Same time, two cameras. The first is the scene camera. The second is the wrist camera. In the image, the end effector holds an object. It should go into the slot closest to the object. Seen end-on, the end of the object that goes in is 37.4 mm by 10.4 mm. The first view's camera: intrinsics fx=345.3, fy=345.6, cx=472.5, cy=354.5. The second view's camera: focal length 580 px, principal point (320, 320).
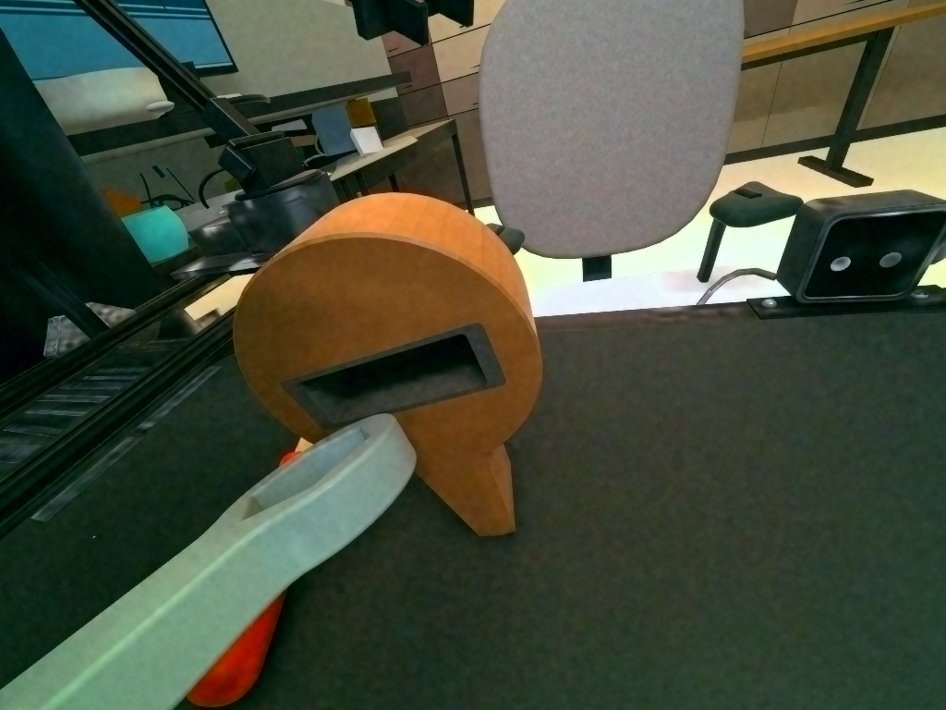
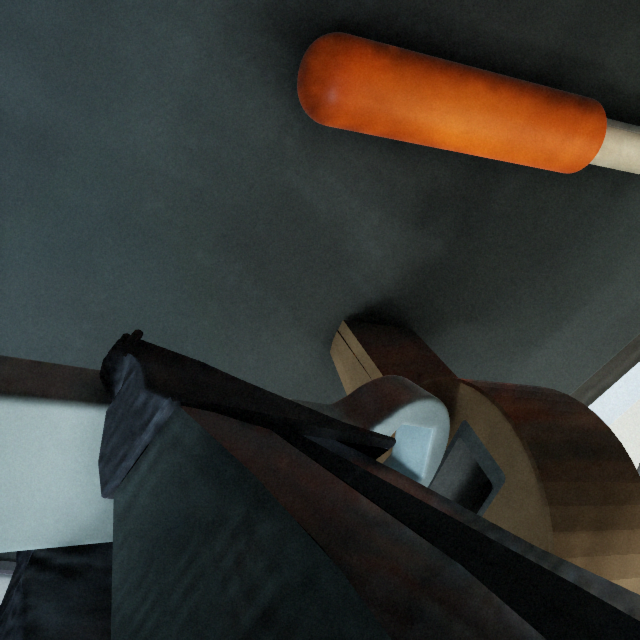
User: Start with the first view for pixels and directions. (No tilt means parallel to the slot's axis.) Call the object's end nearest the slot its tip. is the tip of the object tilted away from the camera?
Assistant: yes
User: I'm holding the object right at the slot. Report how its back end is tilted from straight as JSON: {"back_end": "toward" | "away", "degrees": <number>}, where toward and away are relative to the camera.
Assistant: {"back_end": "toward", "degrees": 3}
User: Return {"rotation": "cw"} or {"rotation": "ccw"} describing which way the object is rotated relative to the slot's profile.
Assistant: {"rotation": "ccw"}
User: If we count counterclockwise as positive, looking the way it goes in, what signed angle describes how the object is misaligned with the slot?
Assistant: 13°
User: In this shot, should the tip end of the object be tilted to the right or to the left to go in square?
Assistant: It should be tilted to the left.
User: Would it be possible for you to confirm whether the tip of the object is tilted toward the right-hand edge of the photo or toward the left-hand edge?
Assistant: It is tilted toward the right-hand edge.
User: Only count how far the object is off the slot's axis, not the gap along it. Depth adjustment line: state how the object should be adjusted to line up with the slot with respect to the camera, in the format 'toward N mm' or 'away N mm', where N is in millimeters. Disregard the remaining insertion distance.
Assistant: toward 14.1 mm
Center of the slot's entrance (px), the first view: (391, 383)
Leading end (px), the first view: (382, 432)
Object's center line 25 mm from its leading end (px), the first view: (298, 508)
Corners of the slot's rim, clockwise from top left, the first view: (296, 383), (464, 332), (488, 384), (334, 424)
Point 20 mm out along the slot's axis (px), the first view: (369, 456)
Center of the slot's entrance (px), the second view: (436, 525)
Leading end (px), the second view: (418, 463)
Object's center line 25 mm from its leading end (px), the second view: (360, 462)
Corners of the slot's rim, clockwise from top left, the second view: (459, 435), (494, 486), (414, 610), (390, 555)
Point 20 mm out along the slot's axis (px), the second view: (361, 527)
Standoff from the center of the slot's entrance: 3.1 mm
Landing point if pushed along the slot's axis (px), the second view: (429, 463)
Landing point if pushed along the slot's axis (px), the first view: (385, 423)
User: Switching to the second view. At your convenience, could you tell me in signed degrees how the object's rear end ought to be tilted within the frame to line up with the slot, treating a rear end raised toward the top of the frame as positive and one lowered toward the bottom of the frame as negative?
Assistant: +2°
